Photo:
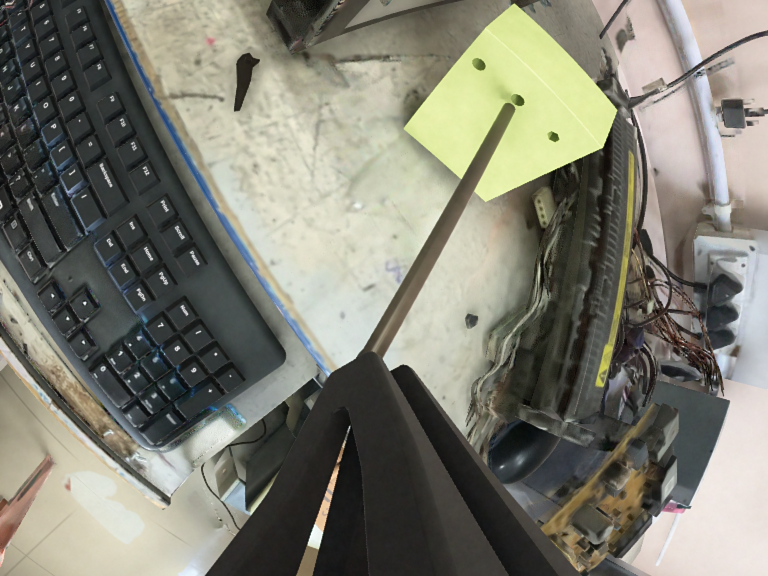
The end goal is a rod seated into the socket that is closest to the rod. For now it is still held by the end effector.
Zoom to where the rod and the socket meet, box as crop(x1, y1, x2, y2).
crop(450, 80, 550, 180)
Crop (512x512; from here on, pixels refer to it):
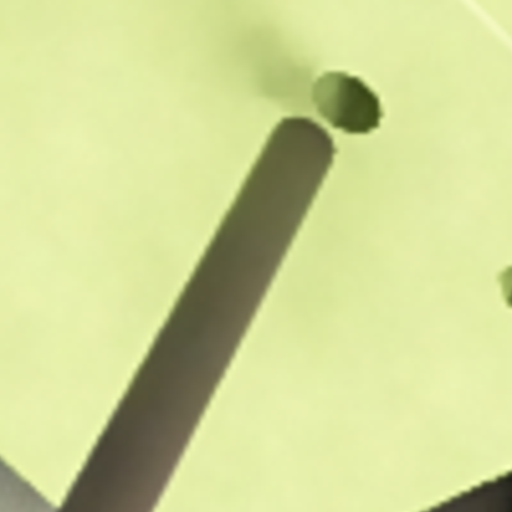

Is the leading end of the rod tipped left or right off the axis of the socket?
Left

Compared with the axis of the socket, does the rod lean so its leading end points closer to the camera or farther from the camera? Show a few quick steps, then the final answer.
Leading end at (303, 145)
30 mm back along its center line: (188, 358)
If it were straight, that would be at (135, 369)
The difference has a component of 36.6 px closer to the camera
At about 8.63 px/mm, that's 36.6 / 8.63 = 4.2 mm
Its back end leans asin(4.2 / 30) = 8° that way, so its leading end points farther from the camera
So: Farther

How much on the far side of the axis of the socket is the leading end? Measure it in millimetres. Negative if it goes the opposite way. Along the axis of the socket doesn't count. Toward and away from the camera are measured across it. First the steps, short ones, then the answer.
Leading end at (303, 145), socket at (346, 103)
Gap along the axis ≈ 5.4 mm
Pushed straight in, it lands at (328, 111)
Its miss has a component of 17.2 px farther from the camera
Scale that way ≈ 8.67 px/mm
Offset = 17.2 / 8.67 = 2.0 mm
So: 2.0

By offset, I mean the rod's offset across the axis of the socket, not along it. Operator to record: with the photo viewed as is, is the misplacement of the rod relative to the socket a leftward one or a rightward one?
Leftward

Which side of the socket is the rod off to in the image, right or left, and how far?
Left, 0.8 mm

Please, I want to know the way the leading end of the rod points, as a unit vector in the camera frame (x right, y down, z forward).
[0.48, -0.80, 0.35]

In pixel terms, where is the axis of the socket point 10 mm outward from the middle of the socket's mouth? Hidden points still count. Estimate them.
(298, 167)
